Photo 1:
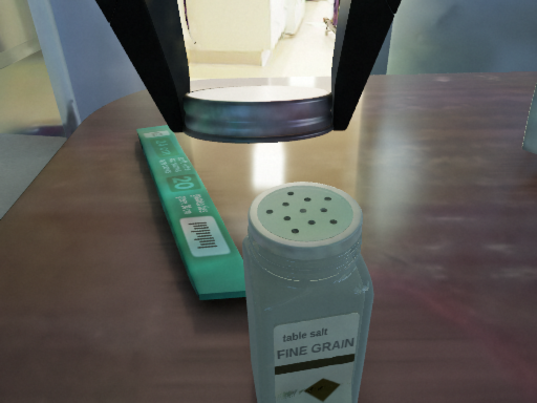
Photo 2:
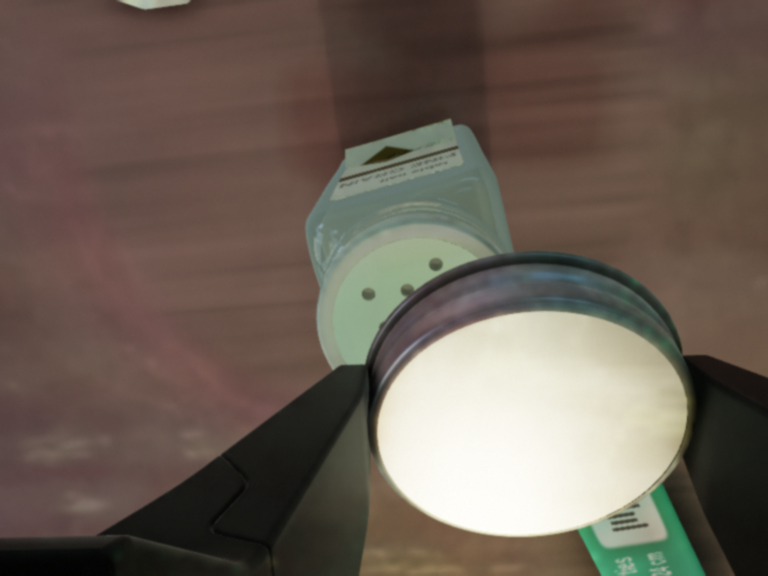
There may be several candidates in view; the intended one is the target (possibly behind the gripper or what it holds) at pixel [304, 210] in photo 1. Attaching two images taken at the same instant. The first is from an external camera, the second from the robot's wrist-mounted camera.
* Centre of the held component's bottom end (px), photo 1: [258, 128]
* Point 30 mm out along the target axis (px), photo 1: [306, 129]
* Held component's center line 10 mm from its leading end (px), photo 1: [258, 94]
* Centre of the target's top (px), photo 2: [421, 323]
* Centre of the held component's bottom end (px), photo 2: [519, 382]
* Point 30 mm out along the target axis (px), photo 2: [421, 399]
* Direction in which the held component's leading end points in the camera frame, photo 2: [0.03, -0.56, 0.83]
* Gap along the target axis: 0.0319 m
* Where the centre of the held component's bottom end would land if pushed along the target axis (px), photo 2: [498, 304]
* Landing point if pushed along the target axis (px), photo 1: [262, 215]

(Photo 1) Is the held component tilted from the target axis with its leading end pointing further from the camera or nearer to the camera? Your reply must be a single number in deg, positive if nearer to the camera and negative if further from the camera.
+14

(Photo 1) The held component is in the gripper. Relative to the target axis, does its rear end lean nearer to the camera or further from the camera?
Further

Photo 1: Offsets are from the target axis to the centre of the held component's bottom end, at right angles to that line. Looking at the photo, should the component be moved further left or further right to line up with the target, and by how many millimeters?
Further right, 14.2 mm

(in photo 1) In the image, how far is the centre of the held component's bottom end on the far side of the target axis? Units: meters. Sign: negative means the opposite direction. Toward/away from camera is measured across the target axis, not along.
-0.0028

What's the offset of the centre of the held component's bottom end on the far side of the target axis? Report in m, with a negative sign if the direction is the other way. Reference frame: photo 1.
-0.0028

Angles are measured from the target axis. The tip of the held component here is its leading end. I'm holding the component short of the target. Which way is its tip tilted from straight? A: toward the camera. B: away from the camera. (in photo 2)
A

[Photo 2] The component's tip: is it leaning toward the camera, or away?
toward
